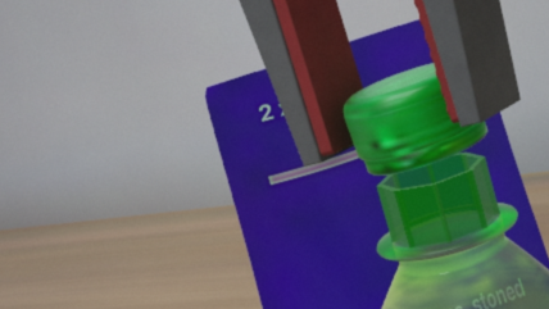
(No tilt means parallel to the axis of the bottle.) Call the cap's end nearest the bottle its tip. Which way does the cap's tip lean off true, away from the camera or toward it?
Toward
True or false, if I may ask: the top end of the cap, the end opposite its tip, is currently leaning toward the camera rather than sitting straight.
False
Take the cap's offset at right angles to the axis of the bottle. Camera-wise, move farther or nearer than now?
Nearer
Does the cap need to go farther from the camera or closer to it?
Closer to the camera, by 3.5 mm.
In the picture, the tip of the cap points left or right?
right
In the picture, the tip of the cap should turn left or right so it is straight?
left
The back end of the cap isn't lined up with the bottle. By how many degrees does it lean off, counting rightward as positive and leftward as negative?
-4°
